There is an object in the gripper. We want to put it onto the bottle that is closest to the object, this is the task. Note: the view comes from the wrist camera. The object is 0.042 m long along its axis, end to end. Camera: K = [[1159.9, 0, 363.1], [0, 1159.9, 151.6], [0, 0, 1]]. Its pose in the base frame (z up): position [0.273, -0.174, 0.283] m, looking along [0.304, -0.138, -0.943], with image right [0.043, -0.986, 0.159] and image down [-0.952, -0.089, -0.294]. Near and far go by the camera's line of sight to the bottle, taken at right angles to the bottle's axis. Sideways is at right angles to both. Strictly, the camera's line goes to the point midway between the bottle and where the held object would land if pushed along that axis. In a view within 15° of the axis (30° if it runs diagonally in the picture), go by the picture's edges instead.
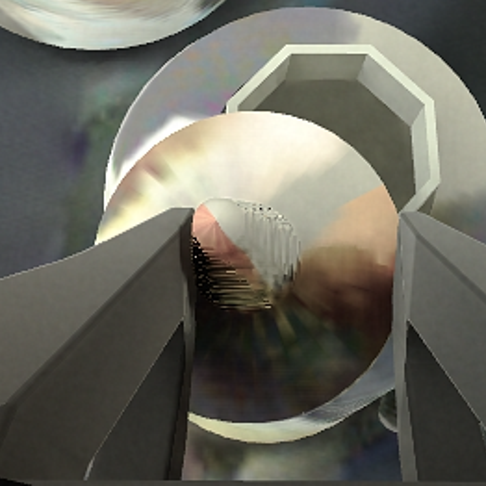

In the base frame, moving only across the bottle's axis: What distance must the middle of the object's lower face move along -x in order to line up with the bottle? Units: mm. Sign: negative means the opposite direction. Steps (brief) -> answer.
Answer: Move right ≈ 2.2 mm, along [-0.32, -0.95, 0.00]
Move to the far side ≈ 22.6 mm, along [0.95, -0.32, 0.00]
x: 2.2 × -0.32 + 22.6 × 0.95 = 20.8 mm
Answer: -20.8

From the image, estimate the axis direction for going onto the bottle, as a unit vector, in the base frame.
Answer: [0.00, 0.00, -1.00]

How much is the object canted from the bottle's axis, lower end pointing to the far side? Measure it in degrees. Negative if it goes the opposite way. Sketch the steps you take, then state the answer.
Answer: Lower end at (259, 276)
30 mm back along its center line: (231, 239)
If it were straight, that would be at (281, 220)
The difference has a component of 35.4 px to the near side
At about 9.35 px/mm, that's 35.4 / 9.35 = 3.8 mm
Its rear end leans asin(3.8 / 30) = 7° that way, so its lower end points to the far side
Answer: 7

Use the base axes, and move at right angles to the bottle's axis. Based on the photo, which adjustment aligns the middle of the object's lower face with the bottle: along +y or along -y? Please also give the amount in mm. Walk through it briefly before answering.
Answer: Move right ≈ 2.2 mm, along [-0.32, -0.95, 0.00]
Move to the far side ≈ 22.6 mm, along [0.95, -0.32, 0.00]
y: 2.2 × -0.95 + 22.6 × -0.32 = -9.3 mm
Answer: 9.3 mm -y

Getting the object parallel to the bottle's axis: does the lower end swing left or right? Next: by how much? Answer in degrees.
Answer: 8° left

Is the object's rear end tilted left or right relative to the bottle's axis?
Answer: Left

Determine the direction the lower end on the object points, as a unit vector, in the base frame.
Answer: [0.08, -0.17, -0.98]

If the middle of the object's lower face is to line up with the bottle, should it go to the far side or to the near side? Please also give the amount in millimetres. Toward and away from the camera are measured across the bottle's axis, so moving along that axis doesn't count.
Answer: 22.6 mm to the far side

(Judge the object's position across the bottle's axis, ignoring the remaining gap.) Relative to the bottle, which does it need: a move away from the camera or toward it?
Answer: away

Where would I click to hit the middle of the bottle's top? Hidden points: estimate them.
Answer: (334, 142)

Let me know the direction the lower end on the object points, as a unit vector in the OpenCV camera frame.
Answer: [0.01, 0.23, 0.97]

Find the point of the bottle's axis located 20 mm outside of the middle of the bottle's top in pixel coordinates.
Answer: (356, 92)

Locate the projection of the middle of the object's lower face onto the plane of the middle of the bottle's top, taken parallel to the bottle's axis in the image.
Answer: (257, 283)

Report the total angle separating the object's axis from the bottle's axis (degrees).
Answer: 11
